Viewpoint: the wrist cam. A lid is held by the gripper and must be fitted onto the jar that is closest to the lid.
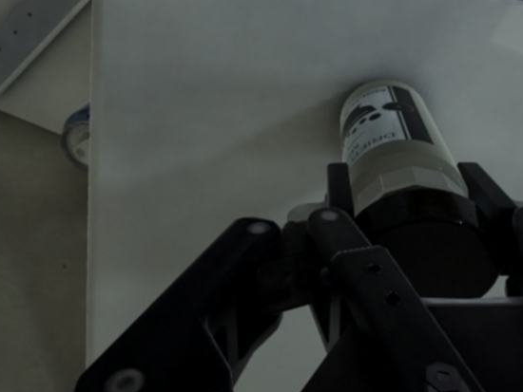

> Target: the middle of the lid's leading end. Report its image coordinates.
(416, 241)

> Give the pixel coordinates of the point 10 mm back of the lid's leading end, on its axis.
(422, 269)

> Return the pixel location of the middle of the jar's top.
(414, 233)

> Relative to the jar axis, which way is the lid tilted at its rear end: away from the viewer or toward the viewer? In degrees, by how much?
away, 10°

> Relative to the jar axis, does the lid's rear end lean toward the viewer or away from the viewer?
away

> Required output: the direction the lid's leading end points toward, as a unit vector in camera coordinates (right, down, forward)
[-0.01, -0.52, 0.85]

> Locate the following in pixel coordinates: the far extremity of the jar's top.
(427, 279)

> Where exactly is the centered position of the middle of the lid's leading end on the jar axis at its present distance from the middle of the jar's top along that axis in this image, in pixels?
(417, 242)

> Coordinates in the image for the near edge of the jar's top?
(400, 183)

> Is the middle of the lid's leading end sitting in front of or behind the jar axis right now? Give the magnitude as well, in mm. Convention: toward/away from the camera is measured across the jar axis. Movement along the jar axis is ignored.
0 mm
